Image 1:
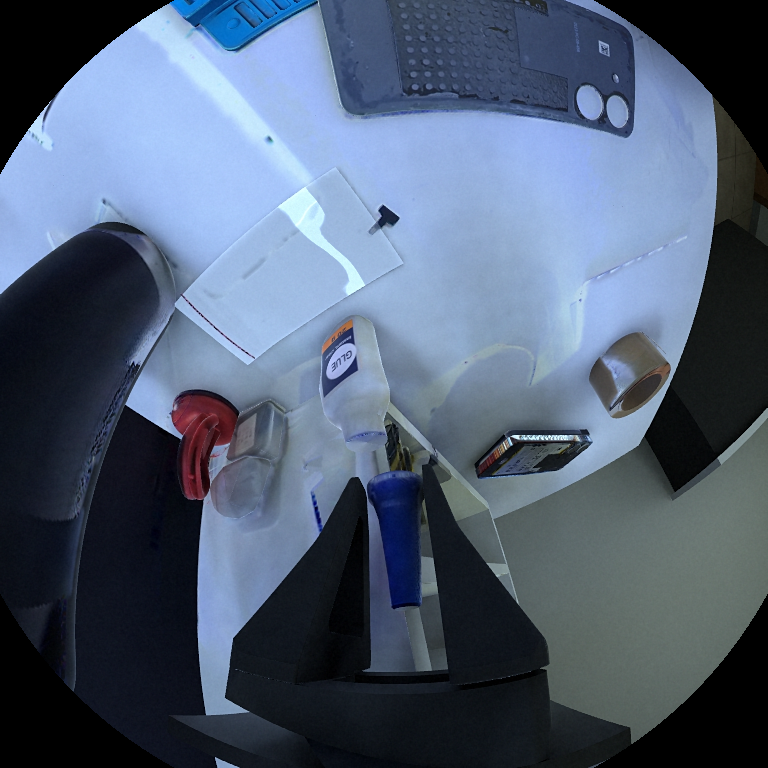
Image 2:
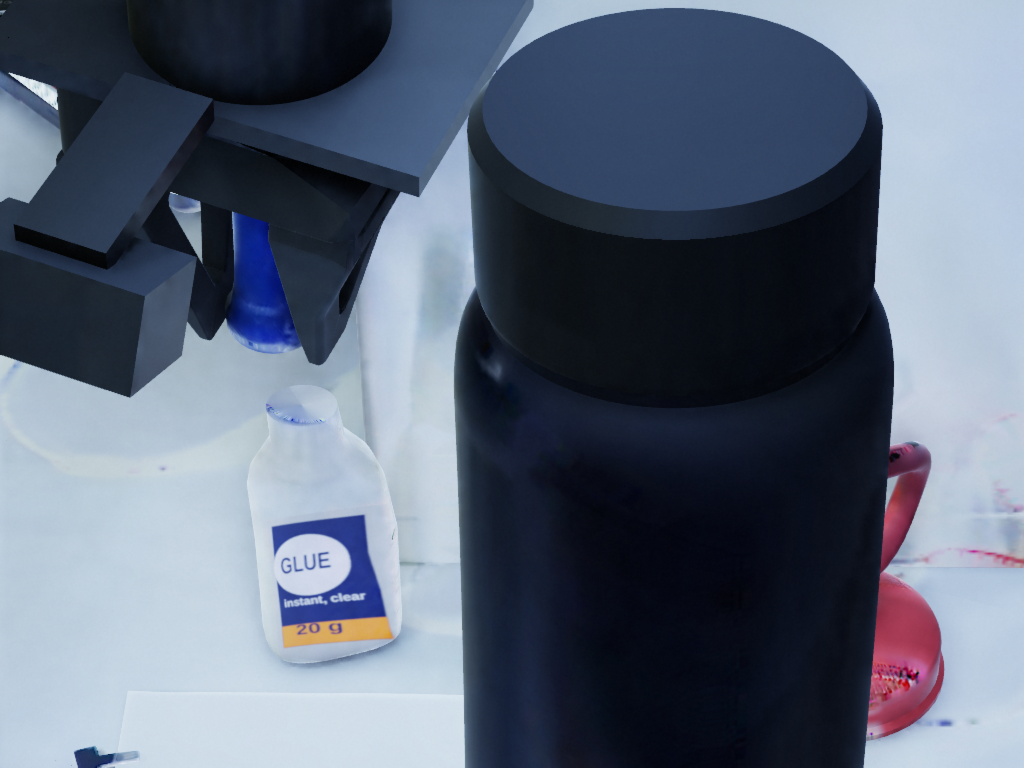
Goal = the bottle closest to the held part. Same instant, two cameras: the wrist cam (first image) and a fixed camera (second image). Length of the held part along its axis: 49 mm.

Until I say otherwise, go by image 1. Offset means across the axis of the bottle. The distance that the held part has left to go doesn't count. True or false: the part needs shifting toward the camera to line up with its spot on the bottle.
True
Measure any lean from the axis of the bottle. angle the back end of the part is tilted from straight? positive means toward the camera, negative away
+9.7°
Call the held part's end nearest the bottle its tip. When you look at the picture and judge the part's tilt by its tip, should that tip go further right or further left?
The tip should go further left.
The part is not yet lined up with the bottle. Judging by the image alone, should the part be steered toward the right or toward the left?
Toward the left
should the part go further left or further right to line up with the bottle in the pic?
further left
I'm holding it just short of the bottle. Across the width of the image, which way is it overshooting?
To the right.
